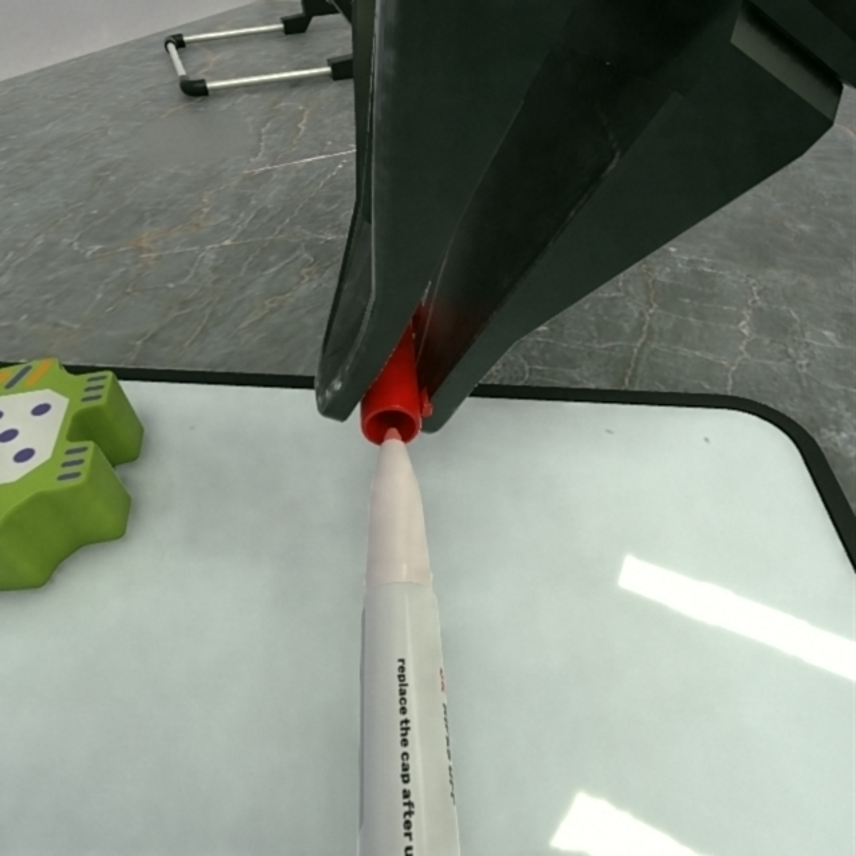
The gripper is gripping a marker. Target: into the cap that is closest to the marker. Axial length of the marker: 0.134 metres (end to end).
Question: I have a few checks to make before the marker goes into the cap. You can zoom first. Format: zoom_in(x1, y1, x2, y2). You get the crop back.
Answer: zoom_in(290, 380, 530, 620)
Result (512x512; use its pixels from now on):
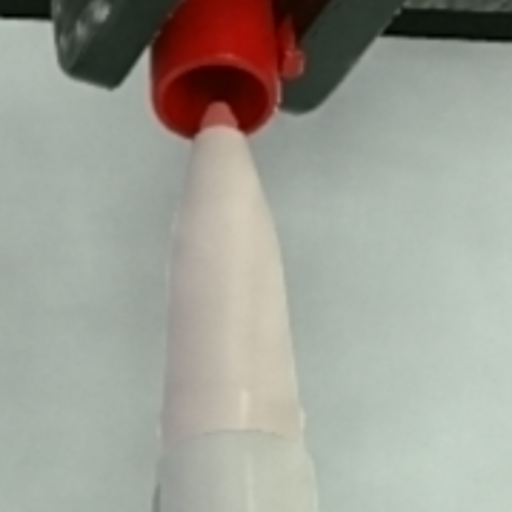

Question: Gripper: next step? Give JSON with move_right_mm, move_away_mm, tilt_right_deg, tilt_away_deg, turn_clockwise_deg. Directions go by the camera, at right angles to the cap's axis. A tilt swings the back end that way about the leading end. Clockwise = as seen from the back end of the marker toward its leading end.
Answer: {"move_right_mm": -0.3, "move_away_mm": -0.2, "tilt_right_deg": 1, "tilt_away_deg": 3, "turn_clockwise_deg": 0}

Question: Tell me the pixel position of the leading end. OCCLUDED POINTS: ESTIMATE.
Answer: [219, 106]

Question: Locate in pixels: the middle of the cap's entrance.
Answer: [215, 102]

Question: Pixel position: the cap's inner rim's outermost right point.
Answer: [269, 98]

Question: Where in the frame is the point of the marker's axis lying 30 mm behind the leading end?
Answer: [232, 432]

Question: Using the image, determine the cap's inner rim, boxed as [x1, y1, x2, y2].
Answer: [161, 64, 269, 137]

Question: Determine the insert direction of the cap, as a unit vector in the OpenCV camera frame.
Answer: [-0.09, -0.73, 0.68]

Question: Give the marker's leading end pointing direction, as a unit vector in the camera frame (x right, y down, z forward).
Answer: [-0.07, -0.69, 0.72]

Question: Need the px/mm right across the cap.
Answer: 12.3

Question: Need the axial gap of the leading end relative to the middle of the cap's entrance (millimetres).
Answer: 0.4 mm

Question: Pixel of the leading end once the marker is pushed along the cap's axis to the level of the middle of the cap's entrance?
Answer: [218, 103]

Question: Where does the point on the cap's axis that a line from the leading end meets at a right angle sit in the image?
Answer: [215, 105]
